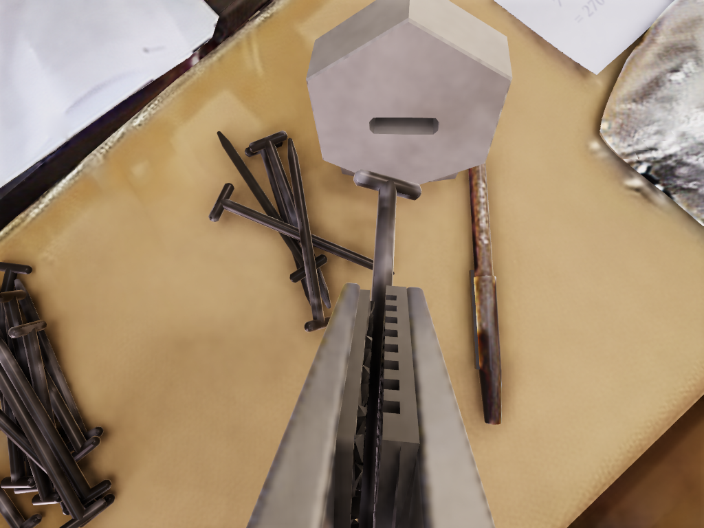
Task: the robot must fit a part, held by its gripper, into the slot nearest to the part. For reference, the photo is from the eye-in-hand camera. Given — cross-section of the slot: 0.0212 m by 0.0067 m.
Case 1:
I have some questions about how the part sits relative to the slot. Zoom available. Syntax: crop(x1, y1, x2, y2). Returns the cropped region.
crop(190, 0, 600, 410)
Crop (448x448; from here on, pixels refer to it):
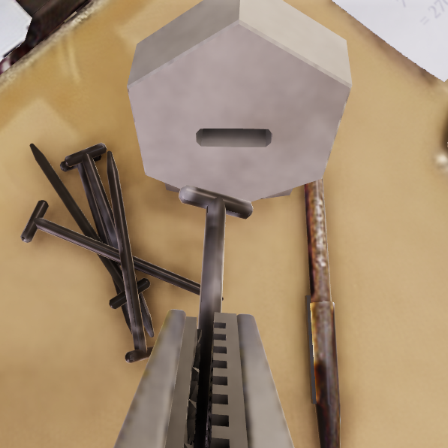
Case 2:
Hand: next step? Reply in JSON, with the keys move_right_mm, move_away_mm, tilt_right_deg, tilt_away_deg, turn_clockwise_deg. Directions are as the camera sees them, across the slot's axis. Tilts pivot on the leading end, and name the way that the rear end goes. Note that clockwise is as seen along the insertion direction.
{"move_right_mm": 3.5, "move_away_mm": 0.0, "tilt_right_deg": -1, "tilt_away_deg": 0, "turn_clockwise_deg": -21}
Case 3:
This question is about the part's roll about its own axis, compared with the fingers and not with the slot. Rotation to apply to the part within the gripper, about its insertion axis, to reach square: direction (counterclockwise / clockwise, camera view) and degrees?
counterclockwise, 18°
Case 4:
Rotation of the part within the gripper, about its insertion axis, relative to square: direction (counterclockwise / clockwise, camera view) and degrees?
clockwise, 18°
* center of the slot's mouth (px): [233, 138]
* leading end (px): [216, 195]
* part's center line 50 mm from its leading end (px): [206, 385]
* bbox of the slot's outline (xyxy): [195, 128, 272, 147]
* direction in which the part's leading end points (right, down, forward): [0.09, -0.88, 0.46]
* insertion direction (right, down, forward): [0.10, -0.88, 0.46]
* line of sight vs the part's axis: 50°
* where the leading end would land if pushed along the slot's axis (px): [220, 137]
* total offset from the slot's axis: 3.5 mm
